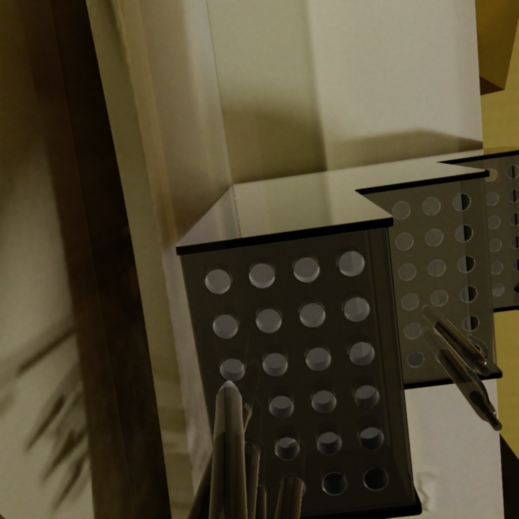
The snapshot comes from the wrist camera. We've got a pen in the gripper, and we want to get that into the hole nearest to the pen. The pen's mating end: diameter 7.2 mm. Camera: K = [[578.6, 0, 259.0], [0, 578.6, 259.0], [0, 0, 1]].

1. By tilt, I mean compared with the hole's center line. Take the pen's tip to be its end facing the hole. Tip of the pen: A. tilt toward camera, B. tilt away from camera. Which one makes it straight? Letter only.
A
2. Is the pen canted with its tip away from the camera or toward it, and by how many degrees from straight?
Tip away from the camera, 3°
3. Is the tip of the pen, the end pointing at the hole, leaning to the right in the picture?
No
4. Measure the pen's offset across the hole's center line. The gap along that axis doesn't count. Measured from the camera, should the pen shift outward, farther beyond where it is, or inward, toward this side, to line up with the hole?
Inward
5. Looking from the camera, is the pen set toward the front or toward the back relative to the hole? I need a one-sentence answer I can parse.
It is set toward the back.
